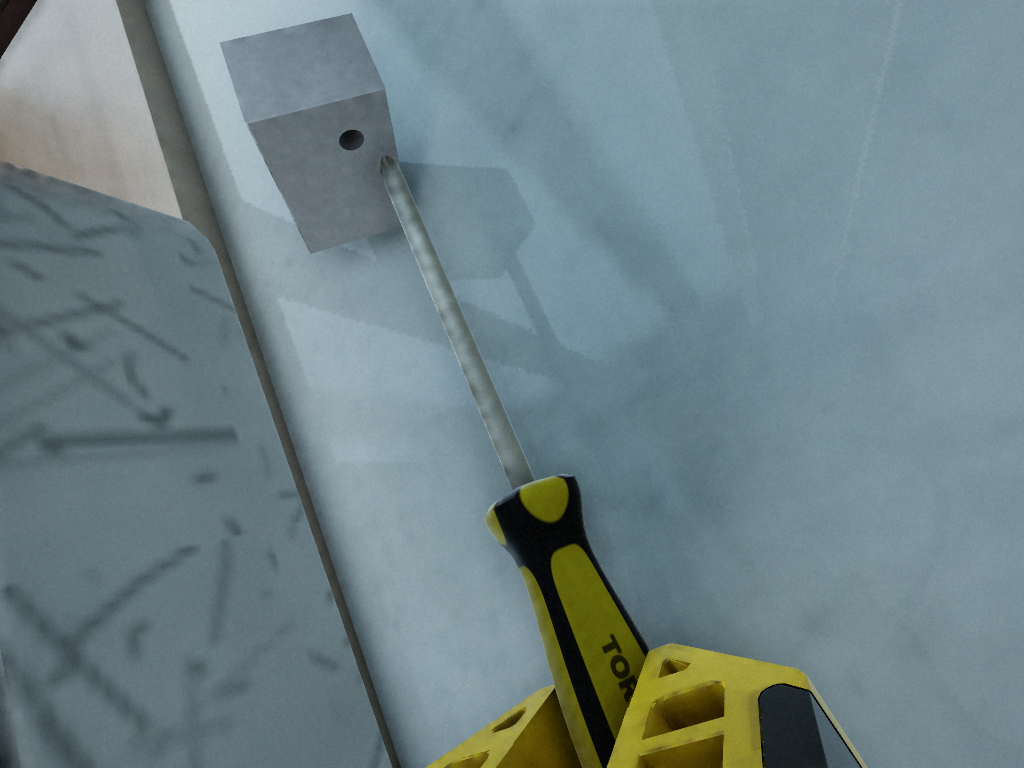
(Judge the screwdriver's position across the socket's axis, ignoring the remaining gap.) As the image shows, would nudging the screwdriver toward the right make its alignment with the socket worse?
Yes
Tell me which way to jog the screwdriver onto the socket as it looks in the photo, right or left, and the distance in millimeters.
Left, 6 millimeters
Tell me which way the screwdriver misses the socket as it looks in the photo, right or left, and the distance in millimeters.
Right, 6 millimeters
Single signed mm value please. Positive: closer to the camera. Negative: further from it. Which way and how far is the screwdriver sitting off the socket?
-3
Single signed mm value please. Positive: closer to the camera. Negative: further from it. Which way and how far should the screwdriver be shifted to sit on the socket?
3
